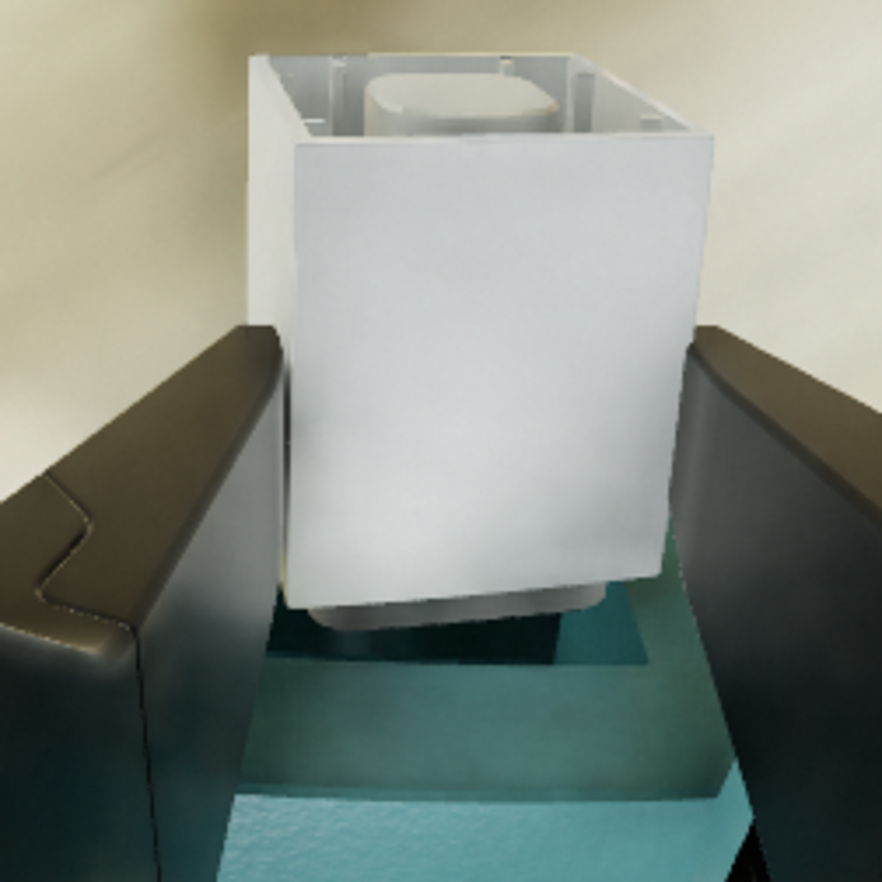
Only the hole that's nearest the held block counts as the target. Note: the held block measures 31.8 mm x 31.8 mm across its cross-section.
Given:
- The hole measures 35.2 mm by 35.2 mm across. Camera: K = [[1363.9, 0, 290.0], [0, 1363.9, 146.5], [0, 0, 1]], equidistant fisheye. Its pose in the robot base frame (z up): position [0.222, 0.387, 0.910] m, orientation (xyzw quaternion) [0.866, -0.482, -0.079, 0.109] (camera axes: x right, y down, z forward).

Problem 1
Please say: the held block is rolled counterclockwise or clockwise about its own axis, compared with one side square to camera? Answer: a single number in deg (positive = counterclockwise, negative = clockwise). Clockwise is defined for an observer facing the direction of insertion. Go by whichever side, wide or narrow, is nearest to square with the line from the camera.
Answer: 15
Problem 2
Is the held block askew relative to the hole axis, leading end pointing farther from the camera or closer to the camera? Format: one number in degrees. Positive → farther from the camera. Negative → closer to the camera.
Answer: 0
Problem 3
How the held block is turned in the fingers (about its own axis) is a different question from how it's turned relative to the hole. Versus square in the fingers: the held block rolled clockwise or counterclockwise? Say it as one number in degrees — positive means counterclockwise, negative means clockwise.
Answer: 10
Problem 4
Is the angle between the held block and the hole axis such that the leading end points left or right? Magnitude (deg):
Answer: 2° right
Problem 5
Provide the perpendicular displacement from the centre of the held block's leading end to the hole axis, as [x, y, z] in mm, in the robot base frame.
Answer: [-0.1, 0.2, -0.2]
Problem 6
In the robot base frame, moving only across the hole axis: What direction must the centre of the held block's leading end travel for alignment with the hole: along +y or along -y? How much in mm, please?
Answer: 0.2 mm +y
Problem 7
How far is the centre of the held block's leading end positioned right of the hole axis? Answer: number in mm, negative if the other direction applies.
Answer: 0.3
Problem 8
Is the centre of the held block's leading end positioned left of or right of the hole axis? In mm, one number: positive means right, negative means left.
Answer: 0.3
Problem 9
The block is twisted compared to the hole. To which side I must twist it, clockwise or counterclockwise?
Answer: Clockwise
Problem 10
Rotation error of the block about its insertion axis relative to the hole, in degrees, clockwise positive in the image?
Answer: -9
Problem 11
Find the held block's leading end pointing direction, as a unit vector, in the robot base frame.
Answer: [-0.86, -0.51, 0.01]
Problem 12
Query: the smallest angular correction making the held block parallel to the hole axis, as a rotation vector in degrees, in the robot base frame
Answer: [0, 0, -2]
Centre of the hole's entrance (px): x=430, y=552
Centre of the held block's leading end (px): x=434, y=544
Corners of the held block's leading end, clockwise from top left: x=275, y=485, x=529, y=468, x=615, y=608, x=314, y=636
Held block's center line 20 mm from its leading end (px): x=447, y=349
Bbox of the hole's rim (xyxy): [229, 455, 650, 665]
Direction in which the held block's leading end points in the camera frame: [-0.02, 0.97, 0.26]
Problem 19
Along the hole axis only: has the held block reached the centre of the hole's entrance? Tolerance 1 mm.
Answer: Yes
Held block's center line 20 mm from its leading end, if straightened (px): x=453, y=350
